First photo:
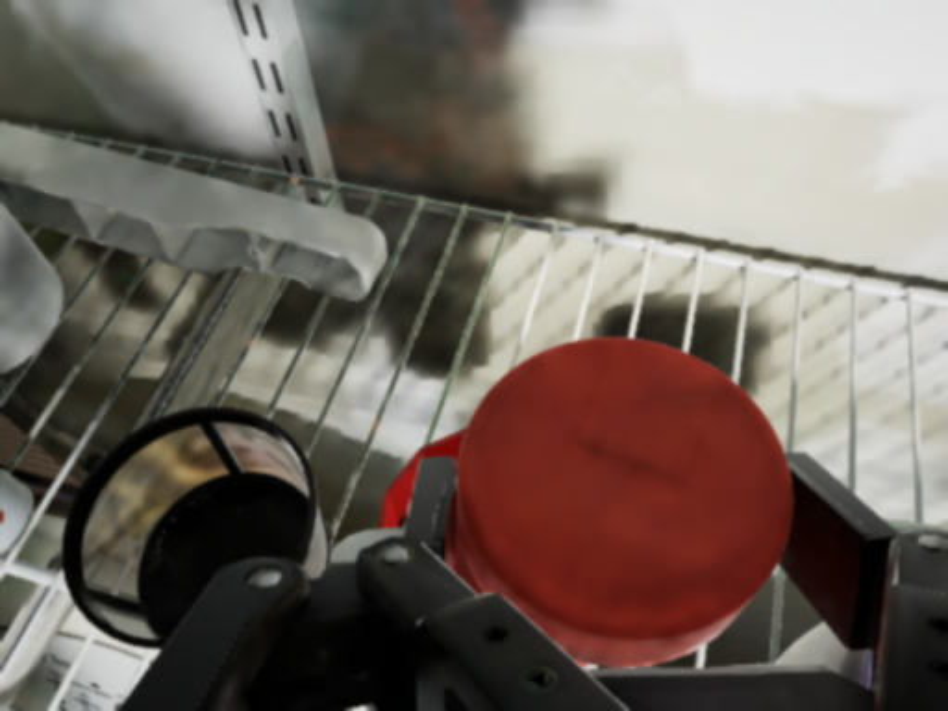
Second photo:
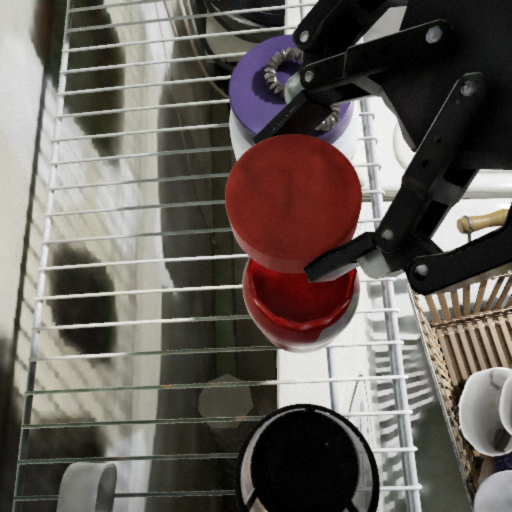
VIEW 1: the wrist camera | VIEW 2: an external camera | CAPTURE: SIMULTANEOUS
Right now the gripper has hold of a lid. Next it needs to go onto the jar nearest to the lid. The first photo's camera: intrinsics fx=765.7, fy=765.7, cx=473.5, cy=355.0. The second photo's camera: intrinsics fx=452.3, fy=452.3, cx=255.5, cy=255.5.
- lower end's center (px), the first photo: (608, 512)
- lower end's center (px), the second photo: (293, 212)
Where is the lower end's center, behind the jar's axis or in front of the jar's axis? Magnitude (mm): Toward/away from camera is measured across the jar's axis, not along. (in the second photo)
behind, 24.5 mm
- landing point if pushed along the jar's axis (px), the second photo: (293, 226)
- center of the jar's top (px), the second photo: (301, 270)
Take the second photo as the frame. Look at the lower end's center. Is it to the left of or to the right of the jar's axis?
left
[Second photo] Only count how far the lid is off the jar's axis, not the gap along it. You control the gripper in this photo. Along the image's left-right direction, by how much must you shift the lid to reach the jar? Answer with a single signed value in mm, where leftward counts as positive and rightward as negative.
-4.7 mm
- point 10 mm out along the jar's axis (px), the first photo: (493, 512)
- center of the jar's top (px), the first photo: (494, 528)
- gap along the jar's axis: 20.2 mm
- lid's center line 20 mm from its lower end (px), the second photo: (292, 195)
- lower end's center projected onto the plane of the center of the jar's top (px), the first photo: (598, 545)
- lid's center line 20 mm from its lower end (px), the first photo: (620, 472)
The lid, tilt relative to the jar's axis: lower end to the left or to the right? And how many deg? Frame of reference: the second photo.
0 deg
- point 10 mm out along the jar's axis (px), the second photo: (301, 265)
